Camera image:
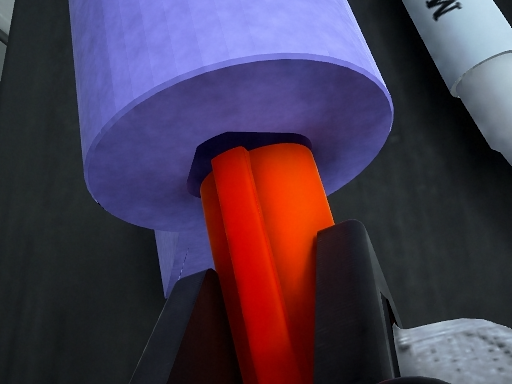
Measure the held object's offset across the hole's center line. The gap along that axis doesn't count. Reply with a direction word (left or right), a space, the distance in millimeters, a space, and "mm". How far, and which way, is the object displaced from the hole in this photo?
right 1 mm

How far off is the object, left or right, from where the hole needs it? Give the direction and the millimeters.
1 mm right

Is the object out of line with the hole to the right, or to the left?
right

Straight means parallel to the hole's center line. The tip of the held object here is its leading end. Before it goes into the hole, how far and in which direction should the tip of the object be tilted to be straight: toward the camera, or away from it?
2° toward the camera

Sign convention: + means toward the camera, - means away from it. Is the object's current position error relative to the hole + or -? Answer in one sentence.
The error is -.

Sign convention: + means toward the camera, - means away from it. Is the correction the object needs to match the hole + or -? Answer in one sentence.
The correction is +.
